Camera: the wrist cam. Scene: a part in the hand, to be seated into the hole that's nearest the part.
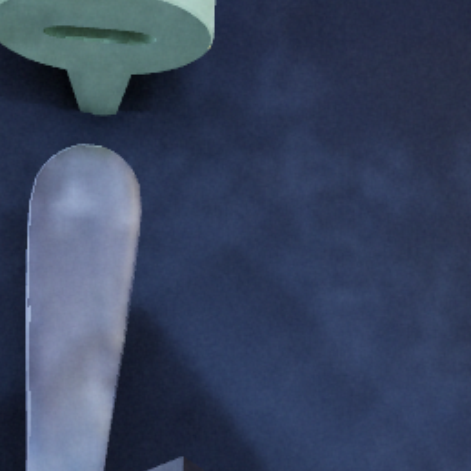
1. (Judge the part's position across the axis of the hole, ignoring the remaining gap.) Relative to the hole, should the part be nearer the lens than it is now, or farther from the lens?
Nearer

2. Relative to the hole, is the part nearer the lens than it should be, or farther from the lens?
Farther

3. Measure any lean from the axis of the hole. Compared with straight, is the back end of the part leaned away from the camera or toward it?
Toward the camera

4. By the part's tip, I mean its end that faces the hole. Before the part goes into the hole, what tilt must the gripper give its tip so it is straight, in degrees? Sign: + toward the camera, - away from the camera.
+6°

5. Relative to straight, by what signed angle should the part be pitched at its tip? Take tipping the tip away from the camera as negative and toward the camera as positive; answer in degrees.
+6°
